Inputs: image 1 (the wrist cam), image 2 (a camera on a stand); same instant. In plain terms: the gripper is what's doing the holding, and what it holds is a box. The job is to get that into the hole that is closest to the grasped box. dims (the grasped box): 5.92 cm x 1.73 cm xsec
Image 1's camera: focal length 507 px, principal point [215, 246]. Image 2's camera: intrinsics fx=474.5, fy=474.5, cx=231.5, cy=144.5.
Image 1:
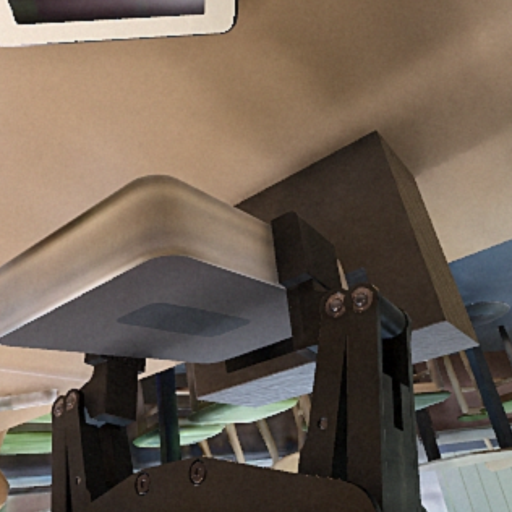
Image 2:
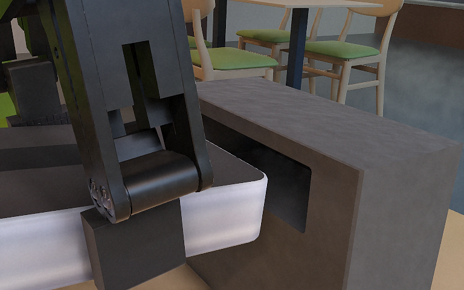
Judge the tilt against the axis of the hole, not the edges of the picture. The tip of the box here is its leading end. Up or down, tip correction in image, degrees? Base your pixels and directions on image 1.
Down 4.3°
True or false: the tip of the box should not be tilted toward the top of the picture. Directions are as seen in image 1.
True
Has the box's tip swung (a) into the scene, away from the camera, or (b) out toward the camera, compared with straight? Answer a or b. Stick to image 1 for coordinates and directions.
a
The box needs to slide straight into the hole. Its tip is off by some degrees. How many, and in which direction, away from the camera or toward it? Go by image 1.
3.0 degrees, away from the camera.
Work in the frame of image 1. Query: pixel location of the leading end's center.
[275, 316]
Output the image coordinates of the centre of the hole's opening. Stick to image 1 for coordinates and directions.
[291, 323]
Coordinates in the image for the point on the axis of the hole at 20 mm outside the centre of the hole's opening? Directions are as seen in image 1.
[260, 311]
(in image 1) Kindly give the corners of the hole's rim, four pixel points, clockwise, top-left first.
[219, 323], [364, 266], [380, 323], [226, 374]
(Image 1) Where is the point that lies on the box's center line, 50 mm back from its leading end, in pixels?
[179, 293]
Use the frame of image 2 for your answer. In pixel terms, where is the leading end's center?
[213, 170]
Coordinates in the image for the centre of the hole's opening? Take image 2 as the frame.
[242, 164]
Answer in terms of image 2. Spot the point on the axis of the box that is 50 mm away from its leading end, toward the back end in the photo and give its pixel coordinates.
[46, 191]
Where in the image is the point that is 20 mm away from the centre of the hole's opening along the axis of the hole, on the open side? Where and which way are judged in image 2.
[188, 176]
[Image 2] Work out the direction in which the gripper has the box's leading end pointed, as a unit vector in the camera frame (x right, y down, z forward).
[0.82, -0.07, 0.57]
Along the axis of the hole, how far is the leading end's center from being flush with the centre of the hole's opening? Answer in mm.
11 mm
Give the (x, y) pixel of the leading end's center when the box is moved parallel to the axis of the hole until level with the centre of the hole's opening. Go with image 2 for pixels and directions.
[242, 164]
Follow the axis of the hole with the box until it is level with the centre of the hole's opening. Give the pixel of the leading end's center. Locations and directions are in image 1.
[291, 323]
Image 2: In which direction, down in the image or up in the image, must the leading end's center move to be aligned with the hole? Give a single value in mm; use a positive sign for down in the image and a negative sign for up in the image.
0
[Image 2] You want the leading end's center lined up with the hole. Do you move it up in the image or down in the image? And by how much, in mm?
0 mm
